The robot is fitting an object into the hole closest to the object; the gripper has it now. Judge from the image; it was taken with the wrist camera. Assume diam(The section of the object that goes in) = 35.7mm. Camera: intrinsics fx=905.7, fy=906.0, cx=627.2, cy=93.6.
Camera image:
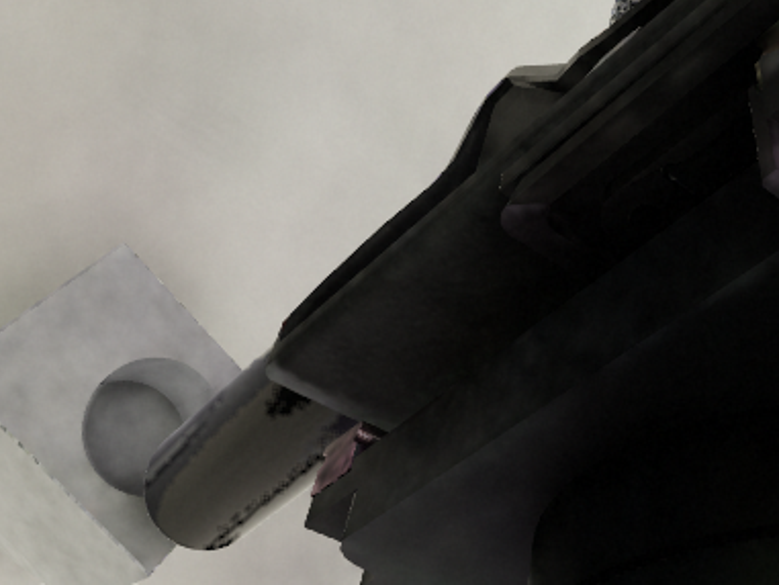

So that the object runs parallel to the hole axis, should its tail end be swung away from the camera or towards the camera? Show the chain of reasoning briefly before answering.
If it were straight, the object would be seen about 28° from end-on
It's seen about 31° from end-on
Its tail end leans 31 - 28 = 3° away from the camera, so its leading end points towards the camera
So: towards

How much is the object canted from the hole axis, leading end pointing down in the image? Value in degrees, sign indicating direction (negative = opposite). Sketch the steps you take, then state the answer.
Leading end at [205, 487]
30 mm back along its center line: [256, 445]
If it were straight, that would be at [259, 460]
The difference has a component of 14.2 px up in the image
At about 3.72 px/mm, that's 14.2 / 3.72 = 3.8 mm
Its tail end leans asin(3.8 / 30) = 7° that way, so its leading end points down in the image
So: 7

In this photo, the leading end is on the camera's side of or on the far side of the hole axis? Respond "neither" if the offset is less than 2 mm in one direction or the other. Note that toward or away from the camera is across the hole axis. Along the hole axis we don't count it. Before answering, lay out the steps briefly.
Leading end at [205, 487], hole at [155, 424]
Gap along the axis ≈ 4.6 mm
Pushed straight in, it lands at [197, 491]
Its miss has a component of 9.3 px away from the camera
Scale that way ≈ 3.61 px/mm
Offset = 9.3 / 3.61 = 2.6 mm
So: far side
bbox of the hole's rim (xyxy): [82, 357, 221, 496]
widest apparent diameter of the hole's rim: 144 px
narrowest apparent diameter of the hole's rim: 135 px
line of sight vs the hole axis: 27°
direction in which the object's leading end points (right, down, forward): [-0.68, 0.58, 0.45]
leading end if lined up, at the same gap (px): [163, 420]
